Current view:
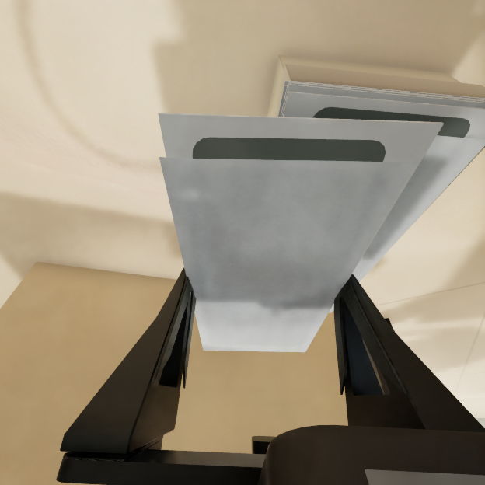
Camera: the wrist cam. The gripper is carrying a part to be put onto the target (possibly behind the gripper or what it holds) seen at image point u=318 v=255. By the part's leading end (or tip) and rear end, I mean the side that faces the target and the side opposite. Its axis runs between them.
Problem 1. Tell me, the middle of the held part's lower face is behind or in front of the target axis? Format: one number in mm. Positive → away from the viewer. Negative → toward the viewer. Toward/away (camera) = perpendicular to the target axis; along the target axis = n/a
-14.7
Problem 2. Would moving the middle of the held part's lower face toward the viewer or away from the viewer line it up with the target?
Away
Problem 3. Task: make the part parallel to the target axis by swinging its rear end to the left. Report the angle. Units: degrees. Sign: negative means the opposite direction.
1
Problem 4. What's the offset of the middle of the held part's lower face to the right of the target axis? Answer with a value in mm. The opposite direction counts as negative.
-33.2
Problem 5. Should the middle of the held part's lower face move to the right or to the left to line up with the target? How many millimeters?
33.2 mm right
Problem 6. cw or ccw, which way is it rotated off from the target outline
ccw
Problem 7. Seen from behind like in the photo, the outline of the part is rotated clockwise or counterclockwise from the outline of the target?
counterclockwise
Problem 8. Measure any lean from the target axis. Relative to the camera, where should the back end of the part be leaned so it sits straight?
Away from the camera
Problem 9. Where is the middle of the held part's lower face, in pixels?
(266, 288)
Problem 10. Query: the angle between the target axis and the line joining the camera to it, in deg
56
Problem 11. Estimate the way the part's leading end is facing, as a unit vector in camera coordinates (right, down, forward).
[0.01, -0.73, 0.68]
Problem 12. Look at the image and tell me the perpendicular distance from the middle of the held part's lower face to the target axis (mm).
36.3
